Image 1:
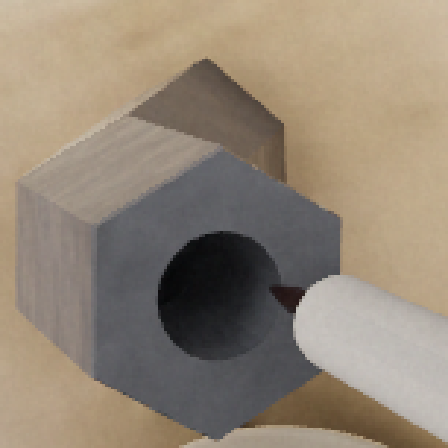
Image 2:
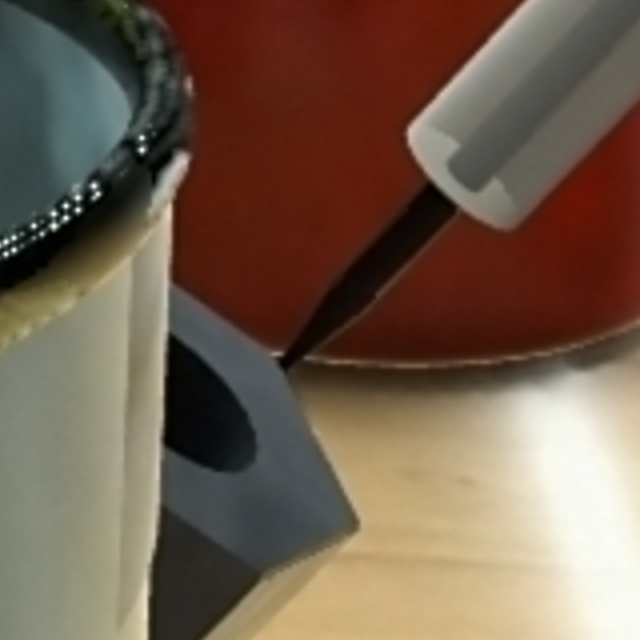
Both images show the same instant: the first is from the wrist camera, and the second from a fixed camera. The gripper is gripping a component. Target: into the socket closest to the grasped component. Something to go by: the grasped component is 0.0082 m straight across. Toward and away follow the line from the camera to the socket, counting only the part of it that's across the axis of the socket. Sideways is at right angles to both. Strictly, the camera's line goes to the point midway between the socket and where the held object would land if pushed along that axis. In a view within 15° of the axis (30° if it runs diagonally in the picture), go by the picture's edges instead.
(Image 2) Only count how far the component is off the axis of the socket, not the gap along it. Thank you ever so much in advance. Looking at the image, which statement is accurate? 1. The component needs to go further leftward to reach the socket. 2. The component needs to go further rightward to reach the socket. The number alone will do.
1

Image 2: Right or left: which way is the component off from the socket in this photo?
It's off to the right.
